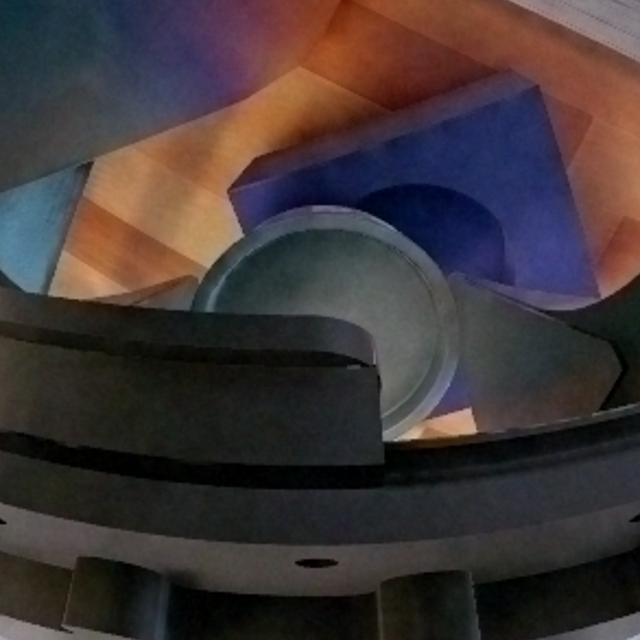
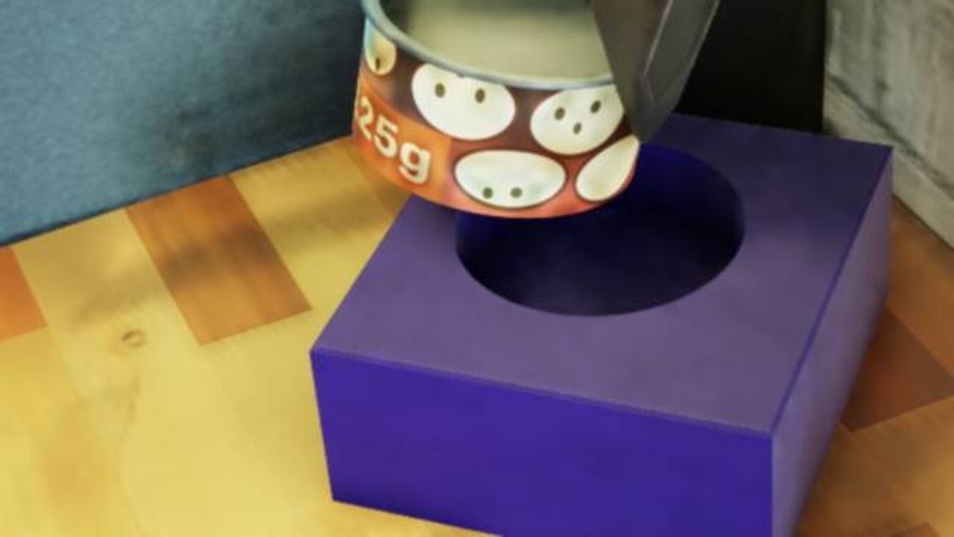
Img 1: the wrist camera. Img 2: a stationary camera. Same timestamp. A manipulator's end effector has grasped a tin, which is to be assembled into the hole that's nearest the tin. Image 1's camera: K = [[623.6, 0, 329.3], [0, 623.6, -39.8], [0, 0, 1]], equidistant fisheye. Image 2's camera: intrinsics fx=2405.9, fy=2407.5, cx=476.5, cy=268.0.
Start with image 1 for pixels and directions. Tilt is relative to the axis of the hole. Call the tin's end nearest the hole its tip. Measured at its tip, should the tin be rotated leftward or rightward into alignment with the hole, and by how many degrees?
Rightward, 5°
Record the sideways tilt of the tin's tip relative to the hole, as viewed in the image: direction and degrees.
Left, 5°
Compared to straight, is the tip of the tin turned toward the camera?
No
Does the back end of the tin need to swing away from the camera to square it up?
Yes
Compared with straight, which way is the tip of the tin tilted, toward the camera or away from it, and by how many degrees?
Away from the camera, 13°
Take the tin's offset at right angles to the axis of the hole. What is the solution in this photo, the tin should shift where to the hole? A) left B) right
B
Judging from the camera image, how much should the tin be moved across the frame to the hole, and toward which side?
25 mm toward the right
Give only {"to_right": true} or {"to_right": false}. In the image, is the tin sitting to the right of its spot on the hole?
{"to_right": false}
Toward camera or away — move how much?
4 mm toward the camera.
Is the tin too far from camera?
Yes
